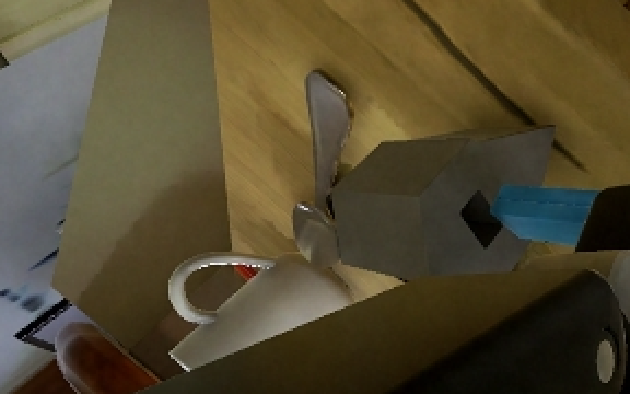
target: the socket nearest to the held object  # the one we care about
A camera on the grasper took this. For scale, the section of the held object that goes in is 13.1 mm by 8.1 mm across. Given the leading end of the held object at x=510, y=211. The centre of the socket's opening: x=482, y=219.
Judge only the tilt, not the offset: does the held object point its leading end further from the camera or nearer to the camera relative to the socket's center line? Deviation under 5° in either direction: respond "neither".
neither
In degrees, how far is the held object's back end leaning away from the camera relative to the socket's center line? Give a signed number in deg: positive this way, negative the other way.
0.2
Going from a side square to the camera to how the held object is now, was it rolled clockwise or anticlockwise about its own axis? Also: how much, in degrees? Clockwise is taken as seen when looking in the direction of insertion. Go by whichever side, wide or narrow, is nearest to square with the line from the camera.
26.7° clockwise
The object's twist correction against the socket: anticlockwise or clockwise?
The twist correction is clockwise.
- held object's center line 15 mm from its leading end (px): x=556, y=216
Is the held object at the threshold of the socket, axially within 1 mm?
no
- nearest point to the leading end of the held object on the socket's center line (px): x=509, y=222
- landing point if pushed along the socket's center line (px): x=483, y=209
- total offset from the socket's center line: 3 mm
